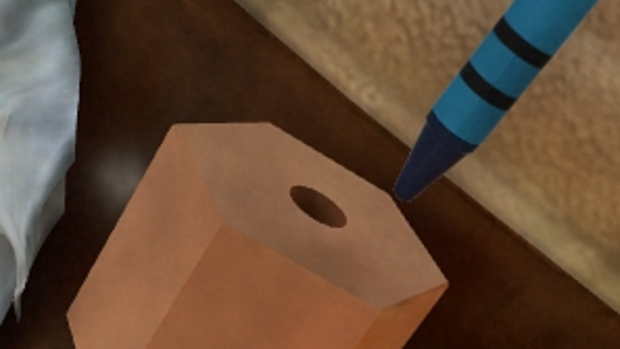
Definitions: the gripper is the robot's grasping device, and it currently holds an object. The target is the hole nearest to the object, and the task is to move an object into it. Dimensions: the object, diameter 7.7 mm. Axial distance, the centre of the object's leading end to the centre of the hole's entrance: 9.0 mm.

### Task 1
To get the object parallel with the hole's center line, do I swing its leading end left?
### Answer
No
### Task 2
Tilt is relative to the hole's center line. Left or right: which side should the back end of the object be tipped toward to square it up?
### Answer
Left
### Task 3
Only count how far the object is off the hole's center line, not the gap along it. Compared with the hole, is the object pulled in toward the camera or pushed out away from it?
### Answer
Pulled in
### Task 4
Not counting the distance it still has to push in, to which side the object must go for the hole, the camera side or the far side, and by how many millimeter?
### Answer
To the far side, 3.8 mm.
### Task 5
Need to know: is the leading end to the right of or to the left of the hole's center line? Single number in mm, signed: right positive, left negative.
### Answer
8.1
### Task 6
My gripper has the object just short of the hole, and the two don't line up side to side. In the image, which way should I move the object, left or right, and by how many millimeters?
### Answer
Left, 8.1 mm
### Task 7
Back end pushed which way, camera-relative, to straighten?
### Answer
Away from the camera.
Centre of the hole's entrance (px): (318, 206)
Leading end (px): (399, 197)
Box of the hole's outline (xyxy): [289, 185, 346, 227]
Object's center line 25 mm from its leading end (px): (521, 44)
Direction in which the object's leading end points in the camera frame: [-0.60, 0.68, 0.42]
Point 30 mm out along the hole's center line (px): (441, 18)
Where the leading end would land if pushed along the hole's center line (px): (363, 249)
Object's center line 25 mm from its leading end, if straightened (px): (512, 34)
